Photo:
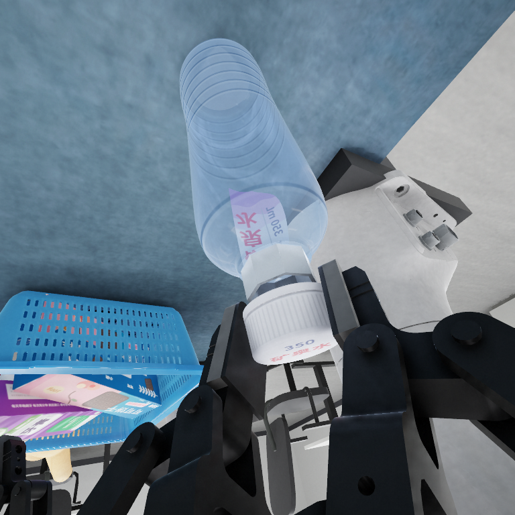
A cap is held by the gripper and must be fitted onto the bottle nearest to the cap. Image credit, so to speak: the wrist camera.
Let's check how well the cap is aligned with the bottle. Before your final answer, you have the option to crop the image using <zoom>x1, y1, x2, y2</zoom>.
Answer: <zoom>190, 240, 340, 390</zoom>
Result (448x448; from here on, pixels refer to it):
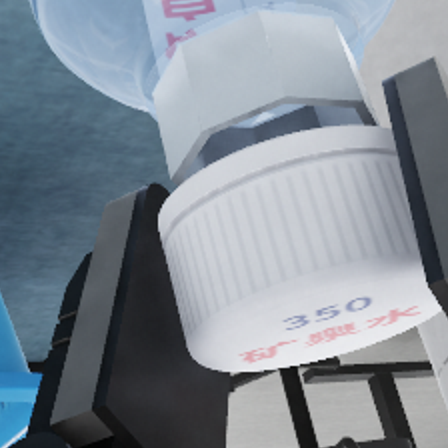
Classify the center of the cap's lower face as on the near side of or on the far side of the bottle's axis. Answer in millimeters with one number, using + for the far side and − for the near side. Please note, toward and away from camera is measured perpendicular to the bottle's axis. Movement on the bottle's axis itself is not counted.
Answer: -0.2
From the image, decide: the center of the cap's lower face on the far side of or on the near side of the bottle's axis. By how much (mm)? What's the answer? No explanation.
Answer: 0.2 mm to the near side
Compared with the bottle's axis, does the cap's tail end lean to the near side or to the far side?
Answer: Far side
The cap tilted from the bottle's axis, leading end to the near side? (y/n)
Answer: Yes
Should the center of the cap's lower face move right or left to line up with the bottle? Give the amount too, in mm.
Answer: 0.0 mm
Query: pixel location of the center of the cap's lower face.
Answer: (289, 192)
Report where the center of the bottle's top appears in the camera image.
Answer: (279, 158)
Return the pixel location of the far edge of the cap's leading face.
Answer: (302, 235)
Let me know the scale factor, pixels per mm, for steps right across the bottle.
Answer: 8.0
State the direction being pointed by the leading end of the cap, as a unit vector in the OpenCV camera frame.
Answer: [-0.23, -0.82, 0.52]
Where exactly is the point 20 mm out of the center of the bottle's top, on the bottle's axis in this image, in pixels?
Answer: (324, 308)
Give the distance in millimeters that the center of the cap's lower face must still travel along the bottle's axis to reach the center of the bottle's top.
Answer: 4.9 mm
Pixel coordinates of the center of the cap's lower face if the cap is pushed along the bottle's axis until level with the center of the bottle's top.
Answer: (279, 158)
